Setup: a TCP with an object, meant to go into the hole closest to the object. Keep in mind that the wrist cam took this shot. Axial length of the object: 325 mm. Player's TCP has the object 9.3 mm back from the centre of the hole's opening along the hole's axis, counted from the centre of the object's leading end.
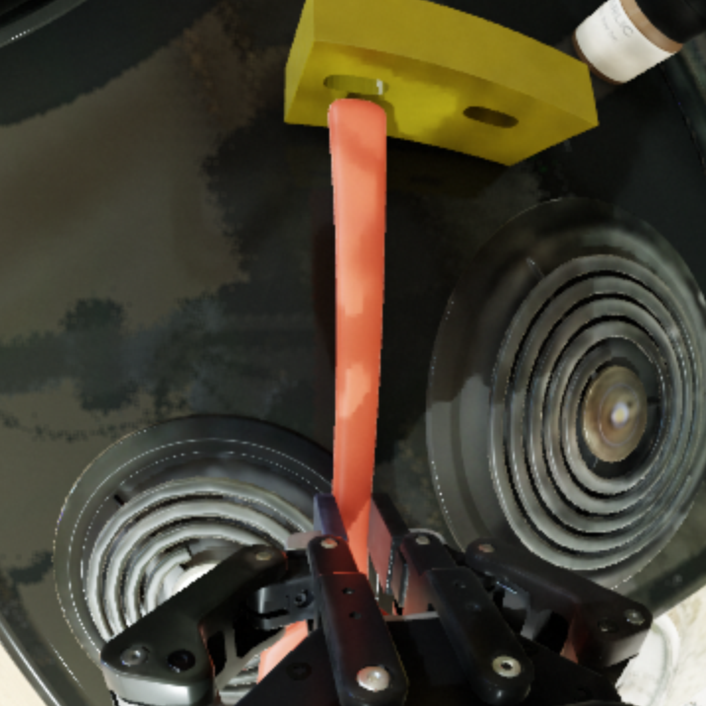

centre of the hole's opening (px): (356, 84)
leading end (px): (356, 101)
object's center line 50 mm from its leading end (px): (359, 231)
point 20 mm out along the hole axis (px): (357, 129)
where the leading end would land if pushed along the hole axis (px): (356, 81)
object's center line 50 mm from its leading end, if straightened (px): (358, 229)
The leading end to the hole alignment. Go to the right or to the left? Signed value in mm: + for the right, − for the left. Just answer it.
0.2
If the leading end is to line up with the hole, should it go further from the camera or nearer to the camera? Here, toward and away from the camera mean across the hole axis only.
further
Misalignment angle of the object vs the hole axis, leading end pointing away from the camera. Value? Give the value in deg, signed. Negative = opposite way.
-3
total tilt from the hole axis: 3°
